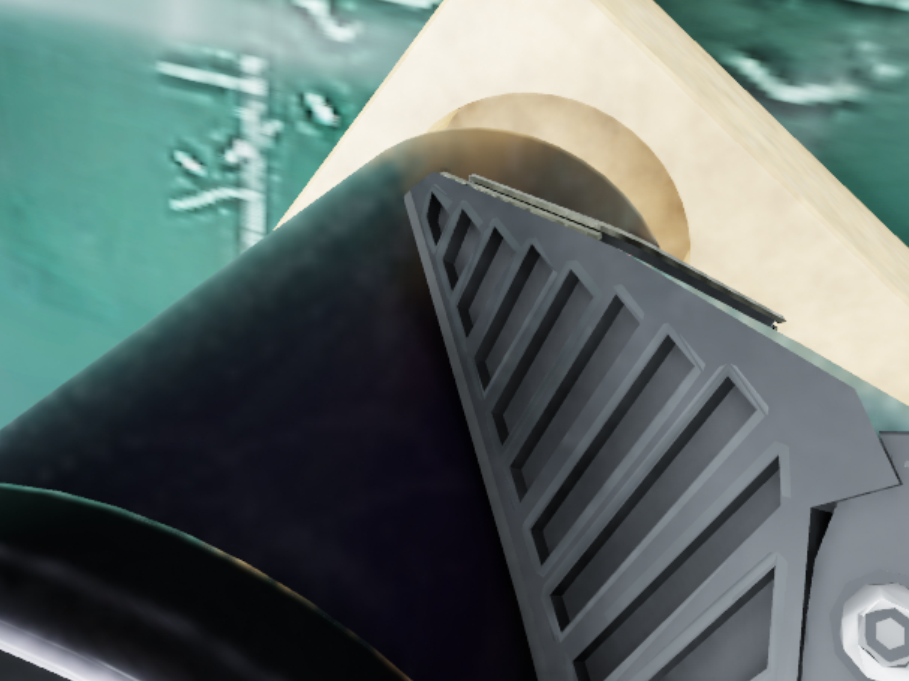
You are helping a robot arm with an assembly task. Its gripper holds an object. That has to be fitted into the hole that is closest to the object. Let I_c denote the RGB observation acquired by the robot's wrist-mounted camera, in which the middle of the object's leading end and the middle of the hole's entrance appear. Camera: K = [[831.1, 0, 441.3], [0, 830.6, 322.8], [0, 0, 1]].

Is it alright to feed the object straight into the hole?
Not yet. Move the object 3 mm down in the image. Then guide it straight in.
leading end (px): (485, 308)
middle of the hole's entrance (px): (528, 250)
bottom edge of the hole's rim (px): (521, 382)
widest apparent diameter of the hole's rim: 313 px
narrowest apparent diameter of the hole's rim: 285 px
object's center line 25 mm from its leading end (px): (437, 385)
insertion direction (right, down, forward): [0.32, -0.44, 0.84]
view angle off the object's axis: 31°
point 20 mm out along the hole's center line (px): (503, 290)
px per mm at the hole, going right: 4.9
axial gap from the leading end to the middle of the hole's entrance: 35 mm
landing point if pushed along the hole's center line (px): (532, 234)
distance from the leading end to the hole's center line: 3 mm
